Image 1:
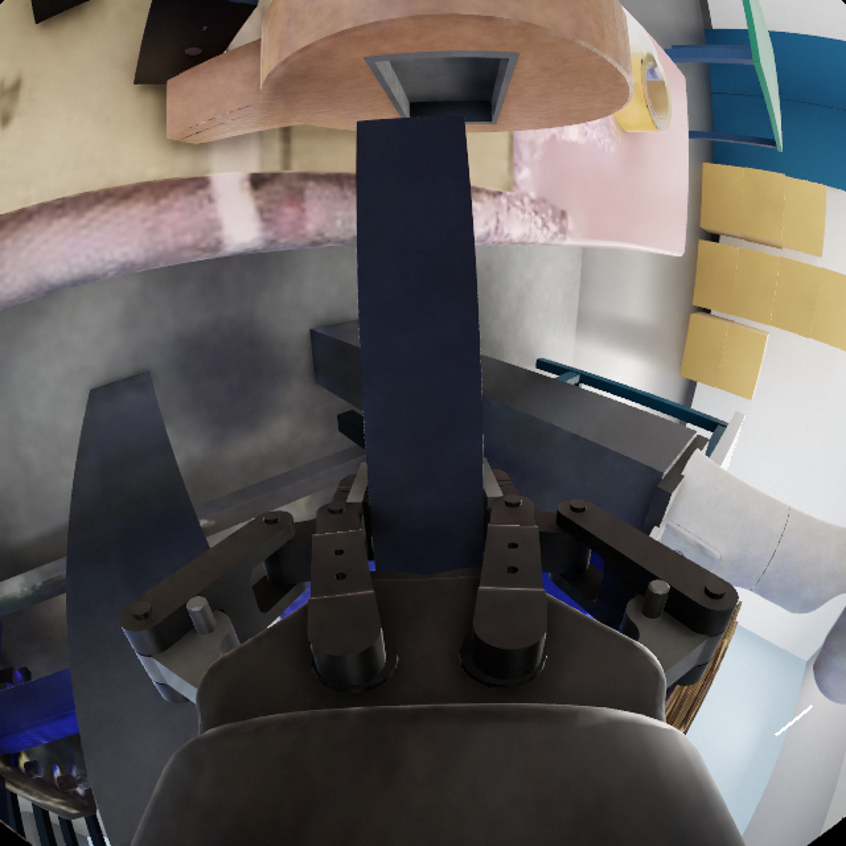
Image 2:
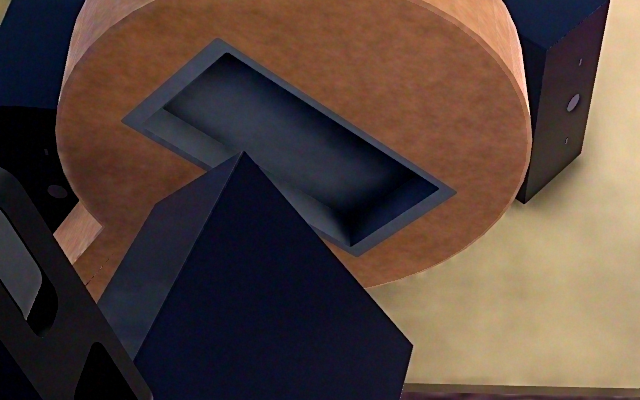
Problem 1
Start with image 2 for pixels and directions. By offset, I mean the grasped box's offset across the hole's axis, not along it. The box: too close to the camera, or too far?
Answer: Too far
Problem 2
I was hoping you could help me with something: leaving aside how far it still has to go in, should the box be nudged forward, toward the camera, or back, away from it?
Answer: forward
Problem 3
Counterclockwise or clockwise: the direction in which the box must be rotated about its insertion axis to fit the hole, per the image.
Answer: counterclockwise
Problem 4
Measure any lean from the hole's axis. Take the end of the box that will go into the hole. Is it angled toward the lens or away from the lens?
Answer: Away from the lens
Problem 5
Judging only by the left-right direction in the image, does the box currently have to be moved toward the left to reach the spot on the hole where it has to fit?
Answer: No
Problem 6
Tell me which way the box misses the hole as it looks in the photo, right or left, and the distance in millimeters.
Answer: Left, 1 millimeter
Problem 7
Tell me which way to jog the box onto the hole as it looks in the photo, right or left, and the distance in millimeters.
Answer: Right, 1 millimeter
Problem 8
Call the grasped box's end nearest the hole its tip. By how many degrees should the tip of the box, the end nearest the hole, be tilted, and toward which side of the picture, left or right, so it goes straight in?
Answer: 13° to the left
